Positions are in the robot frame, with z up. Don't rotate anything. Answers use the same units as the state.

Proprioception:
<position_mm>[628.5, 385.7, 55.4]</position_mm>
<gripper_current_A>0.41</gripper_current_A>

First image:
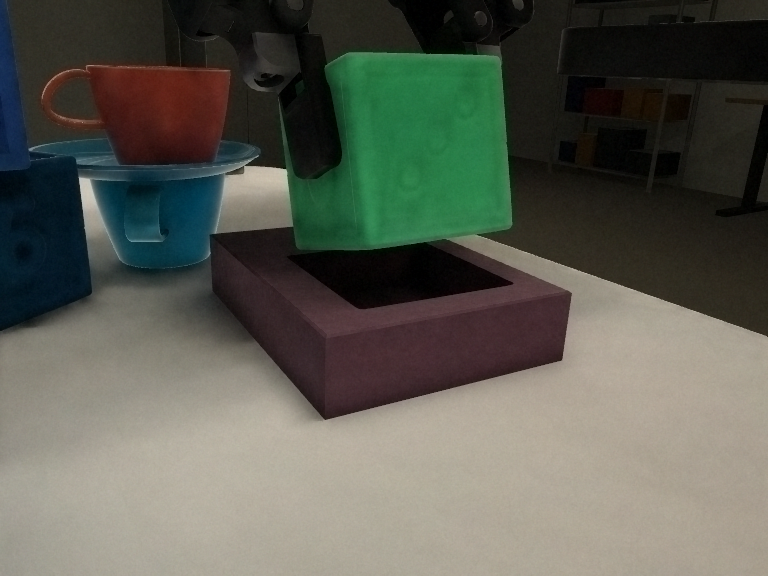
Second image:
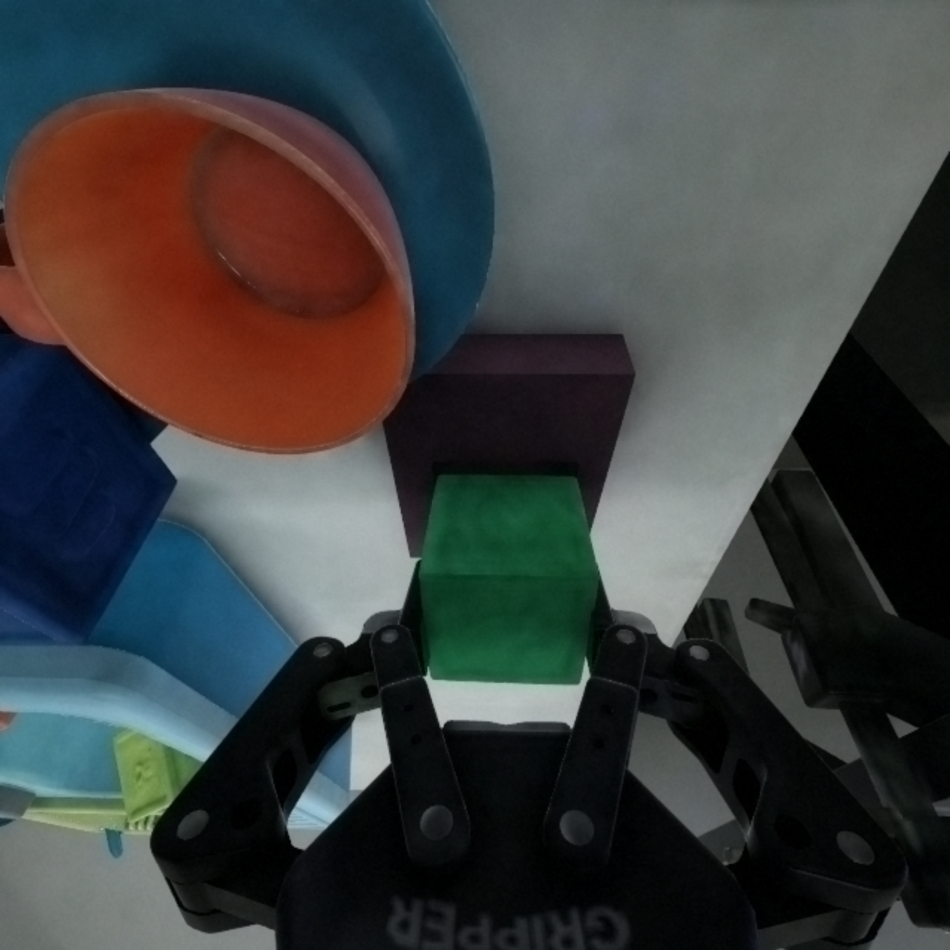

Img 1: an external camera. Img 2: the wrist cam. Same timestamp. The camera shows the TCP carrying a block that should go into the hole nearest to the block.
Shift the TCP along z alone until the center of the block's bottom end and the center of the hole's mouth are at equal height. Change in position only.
[0.0, 0.0, -10.2]

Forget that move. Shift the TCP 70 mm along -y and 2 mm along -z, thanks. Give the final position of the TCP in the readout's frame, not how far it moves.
[628.5, 315.7, 53.4]
